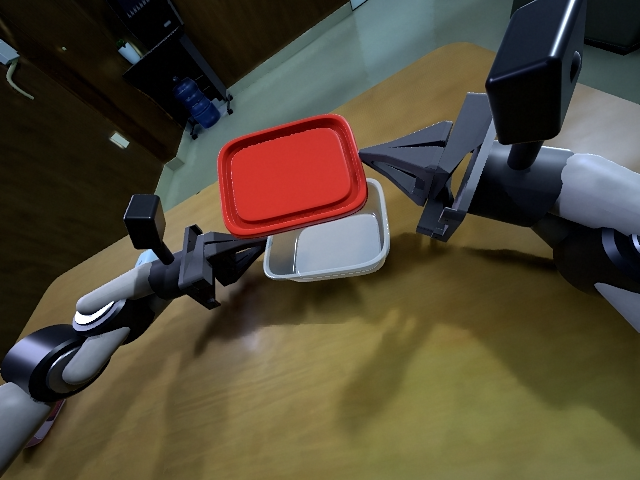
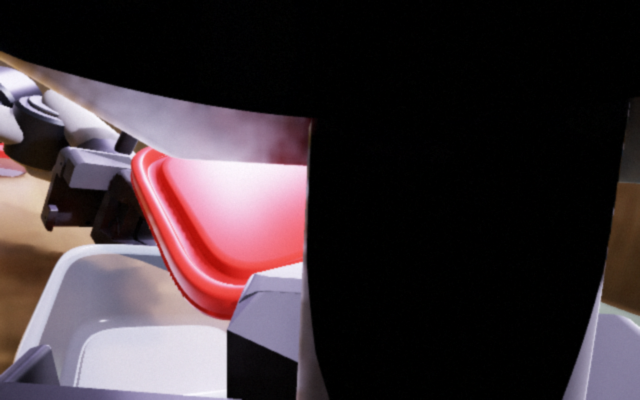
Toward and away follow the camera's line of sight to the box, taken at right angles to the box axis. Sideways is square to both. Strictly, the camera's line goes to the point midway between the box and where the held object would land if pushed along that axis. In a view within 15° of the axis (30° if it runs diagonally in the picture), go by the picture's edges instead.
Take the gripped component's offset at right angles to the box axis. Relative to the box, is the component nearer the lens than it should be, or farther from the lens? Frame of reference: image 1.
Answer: Farther
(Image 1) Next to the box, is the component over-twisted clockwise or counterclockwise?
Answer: counterclockwise
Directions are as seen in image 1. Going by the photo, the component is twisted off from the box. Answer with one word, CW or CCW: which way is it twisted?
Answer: CCW
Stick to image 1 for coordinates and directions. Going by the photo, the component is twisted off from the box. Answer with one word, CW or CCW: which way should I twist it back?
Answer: CW
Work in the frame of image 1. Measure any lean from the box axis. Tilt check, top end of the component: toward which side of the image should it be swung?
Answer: Left
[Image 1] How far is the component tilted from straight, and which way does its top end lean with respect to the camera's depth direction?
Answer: 25 degrees, top end toward the camera
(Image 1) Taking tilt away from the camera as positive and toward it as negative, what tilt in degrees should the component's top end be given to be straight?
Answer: +25°
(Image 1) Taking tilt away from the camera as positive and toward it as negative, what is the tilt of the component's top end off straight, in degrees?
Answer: -25°
